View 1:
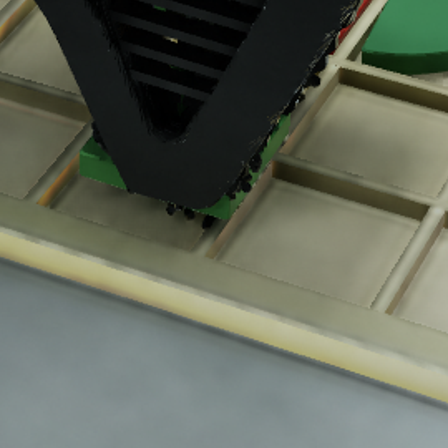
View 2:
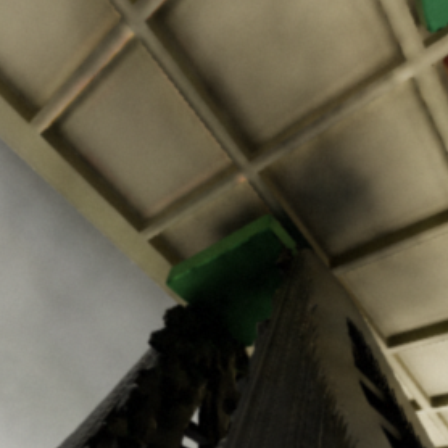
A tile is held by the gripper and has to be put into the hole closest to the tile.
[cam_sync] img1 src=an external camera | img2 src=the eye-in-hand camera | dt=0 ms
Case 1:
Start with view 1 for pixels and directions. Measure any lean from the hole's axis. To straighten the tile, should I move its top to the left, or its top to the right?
Top to the left

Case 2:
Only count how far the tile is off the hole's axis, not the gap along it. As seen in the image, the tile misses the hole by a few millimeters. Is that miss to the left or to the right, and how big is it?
To the right, 5.8 mm

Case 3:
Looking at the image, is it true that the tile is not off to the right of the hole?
No

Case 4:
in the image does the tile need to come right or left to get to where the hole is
left
